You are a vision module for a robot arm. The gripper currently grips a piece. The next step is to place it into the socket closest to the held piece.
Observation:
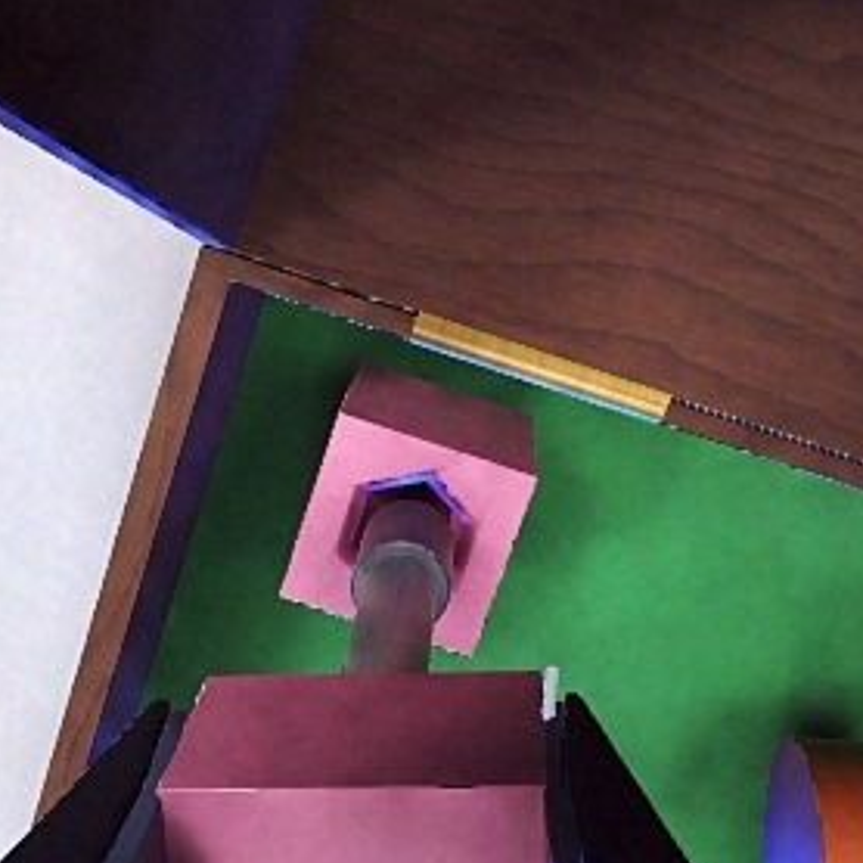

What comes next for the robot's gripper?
It's lined up and straight, so slide it straight in.
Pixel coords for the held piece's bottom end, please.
[408, 542]
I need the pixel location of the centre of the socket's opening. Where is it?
[406, 538]
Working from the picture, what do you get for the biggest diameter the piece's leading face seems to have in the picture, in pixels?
91
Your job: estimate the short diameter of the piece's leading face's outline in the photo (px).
85
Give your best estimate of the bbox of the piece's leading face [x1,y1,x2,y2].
[363, 499, 454, 584]
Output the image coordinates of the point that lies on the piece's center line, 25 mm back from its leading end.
[393, 633]
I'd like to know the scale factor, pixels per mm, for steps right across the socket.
8.0
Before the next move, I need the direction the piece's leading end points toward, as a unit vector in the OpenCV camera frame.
[0.02, -0.21, 0.98]
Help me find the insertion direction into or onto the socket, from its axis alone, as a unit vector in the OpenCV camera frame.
[0.02, -0.22, 0.98]
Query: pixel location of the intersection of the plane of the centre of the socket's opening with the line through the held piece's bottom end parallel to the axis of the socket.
[409, 539]
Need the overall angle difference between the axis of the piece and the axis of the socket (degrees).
1
